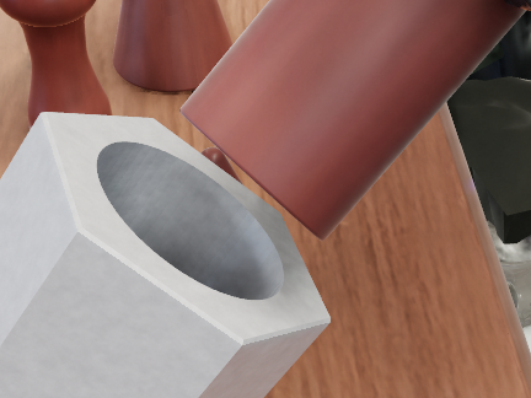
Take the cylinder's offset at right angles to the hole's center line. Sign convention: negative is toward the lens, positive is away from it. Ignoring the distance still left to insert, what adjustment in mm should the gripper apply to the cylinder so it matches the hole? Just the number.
2.2

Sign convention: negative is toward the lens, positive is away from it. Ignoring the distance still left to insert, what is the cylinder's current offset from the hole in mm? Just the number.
-2.2

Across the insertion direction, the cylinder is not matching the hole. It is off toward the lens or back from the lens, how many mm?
Toward the lens, 2.2 mm.

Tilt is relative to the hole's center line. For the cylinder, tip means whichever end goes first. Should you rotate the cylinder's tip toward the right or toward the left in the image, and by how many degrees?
Toward the right, 3°

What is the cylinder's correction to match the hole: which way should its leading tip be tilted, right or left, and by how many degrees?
Right, 3 degrees

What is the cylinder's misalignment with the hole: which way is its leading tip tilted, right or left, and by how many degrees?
Left, 3 degrees

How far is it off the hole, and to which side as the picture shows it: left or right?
3.0 mm to the right

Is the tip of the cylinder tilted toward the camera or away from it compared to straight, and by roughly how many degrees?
Toward the camera, 21°
